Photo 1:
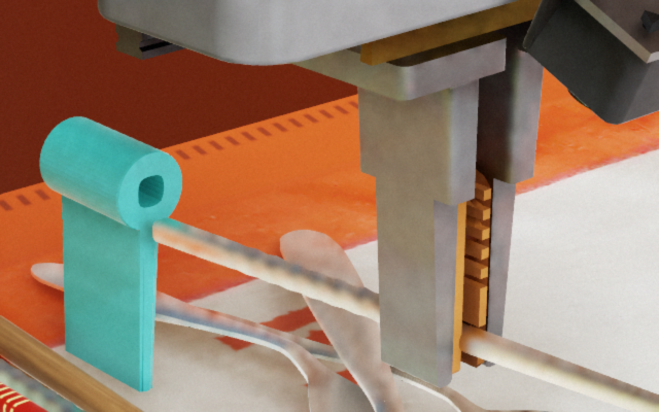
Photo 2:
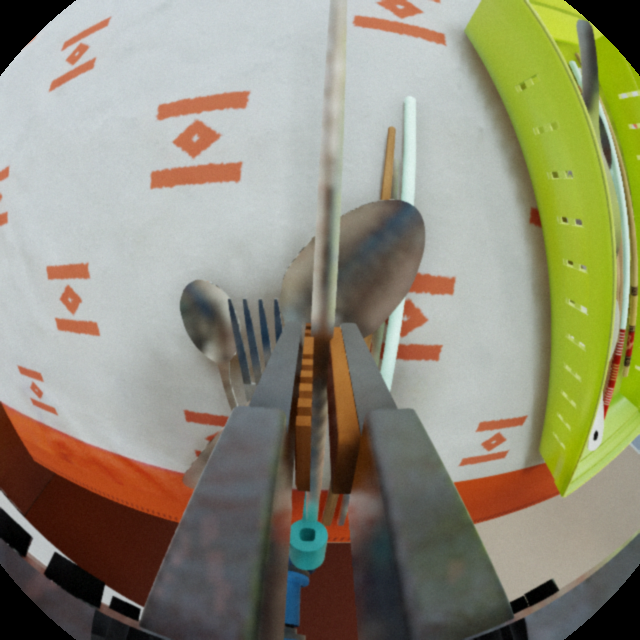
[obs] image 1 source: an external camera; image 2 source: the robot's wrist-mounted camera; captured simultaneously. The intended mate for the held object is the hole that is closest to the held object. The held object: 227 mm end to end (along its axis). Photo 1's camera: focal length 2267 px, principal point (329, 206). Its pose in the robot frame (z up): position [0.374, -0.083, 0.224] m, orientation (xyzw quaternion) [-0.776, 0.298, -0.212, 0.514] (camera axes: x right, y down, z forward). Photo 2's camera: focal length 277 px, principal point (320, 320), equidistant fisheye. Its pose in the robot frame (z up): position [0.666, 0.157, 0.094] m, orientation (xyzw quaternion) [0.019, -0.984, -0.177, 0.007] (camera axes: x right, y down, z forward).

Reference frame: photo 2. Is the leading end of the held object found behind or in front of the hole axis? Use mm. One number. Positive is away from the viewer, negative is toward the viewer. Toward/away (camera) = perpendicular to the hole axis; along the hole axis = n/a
7
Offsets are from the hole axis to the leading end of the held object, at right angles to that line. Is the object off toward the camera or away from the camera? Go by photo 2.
away from the camera
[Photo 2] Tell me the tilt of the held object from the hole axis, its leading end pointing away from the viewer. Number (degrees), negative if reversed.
5
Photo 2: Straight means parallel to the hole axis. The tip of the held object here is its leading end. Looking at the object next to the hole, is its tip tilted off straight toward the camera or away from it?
Its tip is tilted off away from the camera.
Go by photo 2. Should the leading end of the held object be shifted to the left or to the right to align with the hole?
Left
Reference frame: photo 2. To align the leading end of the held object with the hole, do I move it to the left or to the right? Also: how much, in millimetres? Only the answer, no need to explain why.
Left, 2 mm
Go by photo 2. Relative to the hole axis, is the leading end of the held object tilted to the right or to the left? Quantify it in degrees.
0°
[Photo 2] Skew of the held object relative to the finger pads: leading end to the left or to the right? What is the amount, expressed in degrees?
Left, 1°
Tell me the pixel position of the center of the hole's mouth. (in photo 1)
(150, 191)
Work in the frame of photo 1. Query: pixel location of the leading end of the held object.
(160, 228)
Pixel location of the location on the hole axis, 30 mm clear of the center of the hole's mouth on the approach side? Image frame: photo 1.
(239, 232)
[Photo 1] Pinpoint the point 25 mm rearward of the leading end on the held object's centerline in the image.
(233, 255)
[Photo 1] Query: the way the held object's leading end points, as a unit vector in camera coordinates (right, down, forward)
[-0.68, -0.22, 0.70]
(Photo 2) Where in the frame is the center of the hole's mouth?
(307, 534)
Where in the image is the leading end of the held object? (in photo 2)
(311, 517)
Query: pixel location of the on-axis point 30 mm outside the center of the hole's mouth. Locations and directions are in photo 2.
(308, 502)
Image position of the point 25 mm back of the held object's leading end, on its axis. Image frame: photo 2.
(313, 492)
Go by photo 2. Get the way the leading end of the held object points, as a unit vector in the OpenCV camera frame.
[-0.05, 0.90, 0.42]
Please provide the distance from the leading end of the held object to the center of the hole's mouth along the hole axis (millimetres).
5 mm
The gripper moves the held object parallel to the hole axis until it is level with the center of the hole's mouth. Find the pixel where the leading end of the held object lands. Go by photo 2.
(311, 522)
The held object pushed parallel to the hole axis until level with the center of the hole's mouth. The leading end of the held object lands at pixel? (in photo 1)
(144, 221)
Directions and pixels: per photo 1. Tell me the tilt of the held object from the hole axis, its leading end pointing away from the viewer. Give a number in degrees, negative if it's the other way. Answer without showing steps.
3
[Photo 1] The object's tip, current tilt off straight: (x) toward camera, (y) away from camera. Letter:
y
